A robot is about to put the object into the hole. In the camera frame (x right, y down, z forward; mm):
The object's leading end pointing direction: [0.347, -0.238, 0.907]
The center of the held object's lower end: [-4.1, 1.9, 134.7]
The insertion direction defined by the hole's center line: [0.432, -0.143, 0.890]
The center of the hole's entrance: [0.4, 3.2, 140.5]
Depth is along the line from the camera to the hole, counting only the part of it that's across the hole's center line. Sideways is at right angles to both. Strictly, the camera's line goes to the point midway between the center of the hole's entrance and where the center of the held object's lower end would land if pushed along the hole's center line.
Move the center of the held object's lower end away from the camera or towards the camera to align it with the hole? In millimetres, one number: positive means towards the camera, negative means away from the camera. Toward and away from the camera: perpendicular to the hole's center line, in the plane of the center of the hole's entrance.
1
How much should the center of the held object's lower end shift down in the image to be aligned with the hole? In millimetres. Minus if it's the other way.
3
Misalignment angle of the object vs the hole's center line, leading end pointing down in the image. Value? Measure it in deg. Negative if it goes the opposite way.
-7
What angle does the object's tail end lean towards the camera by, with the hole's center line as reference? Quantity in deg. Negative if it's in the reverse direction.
3
